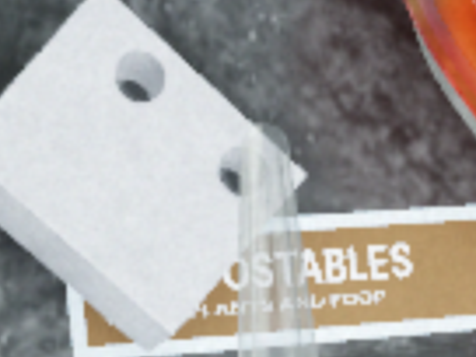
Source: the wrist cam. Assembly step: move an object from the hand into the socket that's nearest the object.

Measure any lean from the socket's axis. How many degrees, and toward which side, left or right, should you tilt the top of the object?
11.7 degrees, right

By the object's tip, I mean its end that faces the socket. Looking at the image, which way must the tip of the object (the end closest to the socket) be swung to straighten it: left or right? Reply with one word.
left

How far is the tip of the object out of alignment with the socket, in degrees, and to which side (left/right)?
11.7 degrees, right

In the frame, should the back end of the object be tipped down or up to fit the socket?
up

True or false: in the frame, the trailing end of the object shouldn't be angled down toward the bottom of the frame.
True

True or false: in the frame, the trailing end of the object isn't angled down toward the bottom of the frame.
False
